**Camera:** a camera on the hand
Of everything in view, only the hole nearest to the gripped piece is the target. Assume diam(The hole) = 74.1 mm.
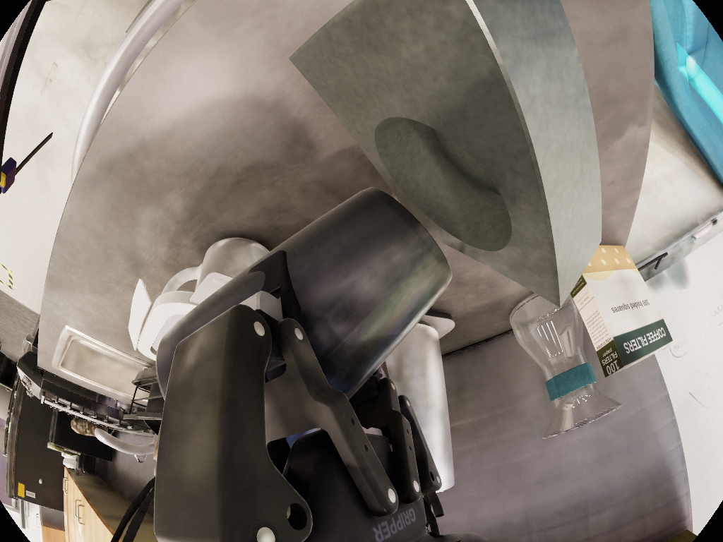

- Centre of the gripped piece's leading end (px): (409, 234)
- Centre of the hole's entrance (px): (438, 189)
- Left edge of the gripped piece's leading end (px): (367, 189)
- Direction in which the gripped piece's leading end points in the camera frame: [0.74, -0.67, 0.02]
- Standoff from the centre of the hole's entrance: 18.0 mm
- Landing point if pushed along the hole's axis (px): (433, 209)

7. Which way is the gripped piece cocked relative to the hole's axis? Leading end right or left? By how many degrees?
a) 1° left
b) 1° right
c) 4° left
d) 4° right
d

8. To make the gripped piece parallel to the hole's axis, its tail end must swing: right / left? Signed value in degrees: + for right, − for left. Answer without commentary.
4

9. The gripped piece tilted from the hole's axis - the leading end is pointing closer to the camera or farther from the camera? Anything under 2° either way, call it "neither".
neither

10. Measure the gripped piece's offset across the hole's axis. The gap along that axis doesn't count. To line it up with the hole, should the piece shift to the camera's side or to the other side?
the camera's side

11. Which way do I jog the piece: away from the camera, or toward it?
toward
